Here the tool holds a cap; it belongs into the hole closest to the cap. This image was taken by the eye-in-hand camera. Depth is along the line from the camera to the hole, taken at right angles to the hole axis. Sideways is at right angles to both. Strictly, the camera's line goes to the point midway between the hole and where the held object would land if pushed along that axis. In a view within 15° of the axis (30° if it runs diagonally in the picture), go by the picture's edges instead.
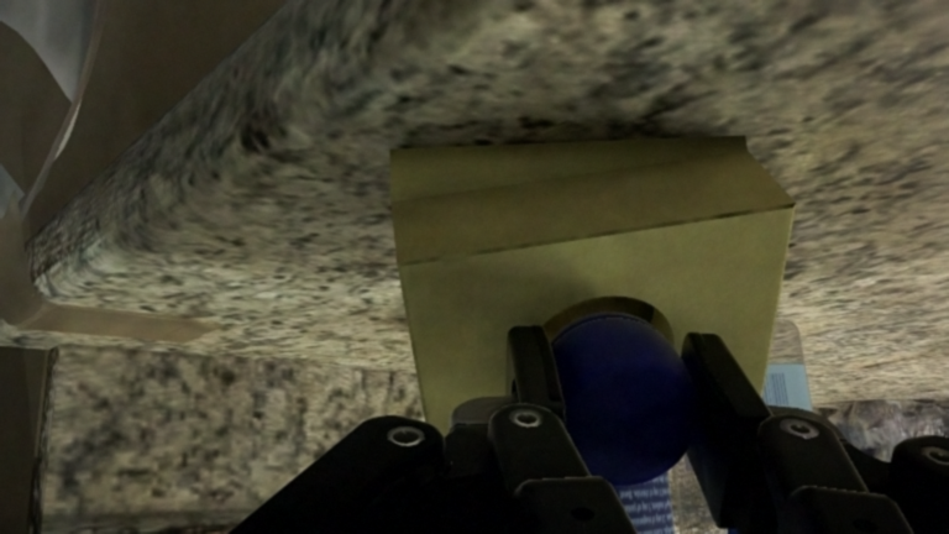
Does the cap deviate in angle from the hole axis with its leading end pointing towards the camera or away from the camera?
away
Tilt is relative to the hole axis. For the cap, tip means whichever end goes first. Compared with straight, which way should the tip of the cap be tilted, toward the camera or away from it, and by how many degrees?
Toward the camera, 18°
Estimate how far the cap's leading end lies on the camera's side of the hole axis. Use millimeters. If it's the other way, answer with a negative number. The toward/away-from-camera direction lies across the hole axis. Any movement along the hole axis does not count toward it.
0.2
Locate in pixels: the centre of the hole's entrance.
(598, 357)
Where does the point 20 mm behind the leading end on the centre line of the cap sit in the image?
(622, 417)
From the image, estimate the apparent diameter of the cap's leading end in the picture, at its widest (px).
137 px
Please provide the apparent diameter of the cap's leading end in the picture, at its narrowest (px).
122 px
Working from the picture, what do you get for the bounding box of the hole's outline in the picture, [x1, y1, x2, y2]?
[522, 296, 673, 413]
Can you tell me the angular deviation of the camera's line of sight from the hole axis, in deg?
45 degrees
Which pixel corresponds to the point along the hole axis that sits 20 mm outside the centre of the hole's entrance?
(624, 423)
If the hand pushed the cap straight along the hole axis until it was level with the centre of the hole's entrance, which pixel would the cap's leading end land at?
(598, 357)
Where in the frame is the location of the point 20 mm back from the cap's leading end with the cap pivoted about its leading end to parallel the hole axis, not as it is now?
(631, 441)
